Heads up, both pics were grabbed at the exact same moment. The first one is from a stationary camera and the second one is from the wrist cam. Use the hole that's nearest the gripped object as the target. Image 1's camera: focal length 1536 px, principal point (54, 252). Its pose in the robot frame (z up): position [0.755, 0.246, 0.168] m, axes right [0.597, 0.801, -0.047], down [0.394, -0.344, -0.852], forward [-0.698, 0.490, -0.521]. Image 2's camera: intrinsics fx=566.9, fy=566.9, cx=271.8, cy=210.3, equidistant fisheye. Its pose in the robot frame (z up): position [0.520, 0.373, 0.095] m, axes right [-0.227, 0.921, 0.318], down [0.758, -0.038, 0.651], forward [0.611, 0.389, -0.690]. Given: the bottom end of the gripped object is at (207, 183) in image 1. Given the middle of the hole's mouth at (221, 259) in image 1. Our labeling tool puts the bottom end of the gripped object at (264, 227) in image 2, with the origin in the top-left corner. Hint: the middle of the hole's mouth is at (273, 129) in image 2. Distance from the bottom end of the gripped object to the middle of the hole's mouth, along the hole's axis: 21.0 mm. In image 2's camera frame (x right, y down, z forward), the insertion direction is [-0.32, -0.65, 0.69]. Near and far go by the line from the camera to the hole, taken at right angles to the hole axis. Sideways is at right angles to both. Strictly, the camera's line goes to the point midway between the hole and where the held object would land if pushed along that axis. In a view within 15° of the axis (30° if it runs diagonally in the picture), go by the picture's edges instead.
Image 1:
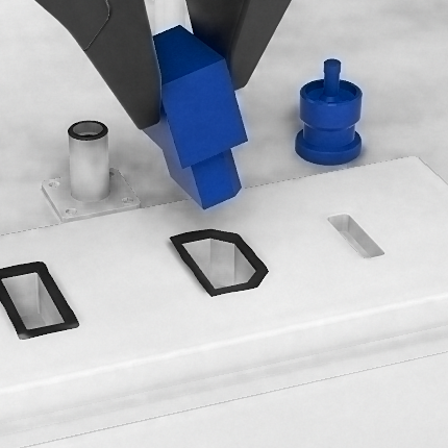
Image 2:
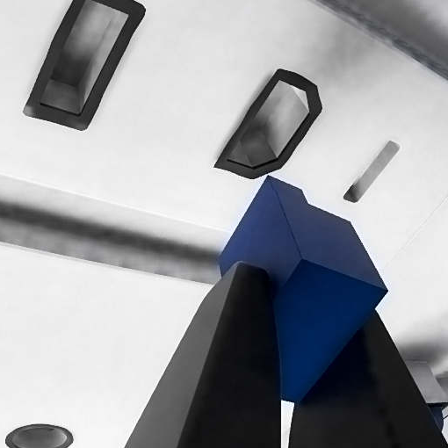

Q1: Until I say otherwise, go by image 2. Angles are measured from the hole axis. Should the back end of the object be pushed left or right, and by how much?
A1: Right, 3.1°
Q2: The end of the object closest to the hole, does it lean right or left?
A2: It leans right.
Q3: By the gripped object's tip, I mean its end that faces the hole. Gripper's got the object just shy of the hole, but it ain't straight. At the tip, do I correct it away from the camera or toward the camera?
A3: Toward
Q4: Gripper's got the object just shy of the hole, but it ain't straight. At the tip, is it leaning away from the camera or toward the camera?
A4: Away
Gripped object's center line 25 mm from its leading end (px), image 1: (170, 58)
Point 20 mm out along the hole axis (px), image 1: (222, 165)
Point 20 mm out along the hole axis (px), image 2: (314, 199)
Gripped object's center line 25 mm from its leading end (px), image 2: (299, 336)
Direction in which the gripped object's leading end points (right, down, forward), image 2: [-0.18, -0.50, 0.85]
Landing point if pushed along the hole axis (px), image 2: (229, 150)
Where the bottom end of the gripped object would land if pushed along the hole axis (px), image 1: (206, 283)
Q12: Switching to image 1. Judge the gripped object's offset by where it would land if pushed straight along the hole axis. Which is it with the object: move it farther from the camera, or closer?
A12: Move it farther from the camera, 8.6 mm.
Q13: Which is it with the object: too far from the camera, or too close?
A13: Too close to the camera, 8.6 mm.
